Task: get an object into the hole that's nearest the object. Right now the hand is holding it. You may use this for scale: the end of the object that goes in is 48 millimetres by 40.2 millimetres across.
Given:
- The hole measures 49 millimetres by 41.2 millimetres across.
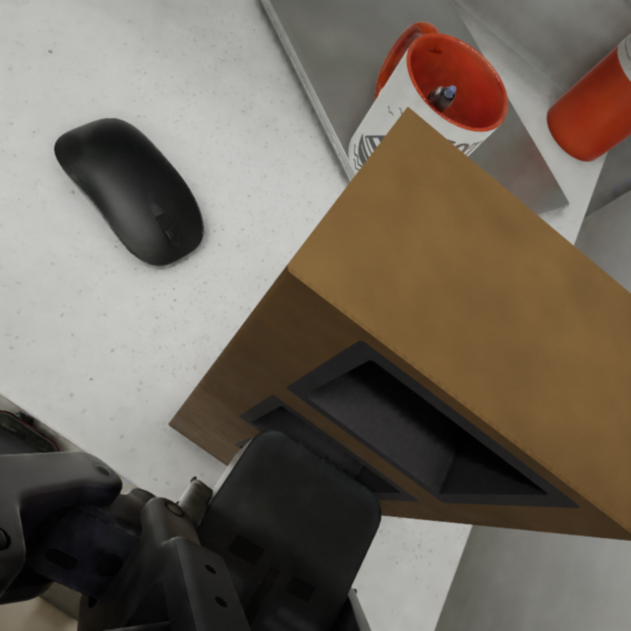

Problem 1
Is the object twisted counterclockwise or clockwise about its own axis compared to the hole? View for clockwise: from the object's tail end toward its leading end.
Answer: counterclockwise

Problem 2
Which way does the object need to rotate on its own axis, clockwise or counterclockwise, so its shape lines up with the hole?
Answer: clockwise

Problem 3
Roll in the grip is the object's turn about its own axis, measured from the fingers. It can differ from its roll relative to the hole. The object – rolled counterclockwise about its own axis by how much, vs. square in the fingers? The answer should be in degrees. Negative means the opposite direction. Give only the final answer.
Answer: 1

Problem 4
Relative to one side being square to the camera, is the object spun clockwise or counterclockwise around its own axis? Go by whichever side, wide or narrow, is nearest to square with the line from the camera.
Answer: clockwise

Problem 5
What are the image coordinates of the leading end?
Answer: [312, 466]

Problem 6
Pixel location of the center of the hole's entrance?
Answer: [319, 454]

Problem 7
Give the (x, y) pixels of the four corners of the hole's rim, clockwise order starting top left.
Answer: [250, 421], [281, 405], [402, 493], [349, 492]

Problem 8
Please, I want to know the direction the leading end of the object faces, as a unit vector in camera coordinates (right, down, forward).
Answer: [0.50, -0.73, 0.47]

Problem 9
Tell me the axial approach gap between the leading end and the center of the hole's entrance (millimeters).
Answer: 5.1 mm

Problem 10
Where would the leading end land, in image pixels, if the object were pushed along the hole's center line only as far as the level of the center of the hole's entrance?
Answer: [319, 453]

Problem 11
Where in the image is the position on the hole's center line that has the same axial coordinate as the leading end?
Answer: [312, 466]

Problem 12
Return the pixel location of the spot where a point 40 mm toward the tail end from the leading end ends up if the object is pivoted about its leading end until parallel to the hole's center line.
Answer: [248, 579]

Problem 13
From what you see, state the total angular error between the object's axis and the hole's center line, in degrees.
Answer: 0°
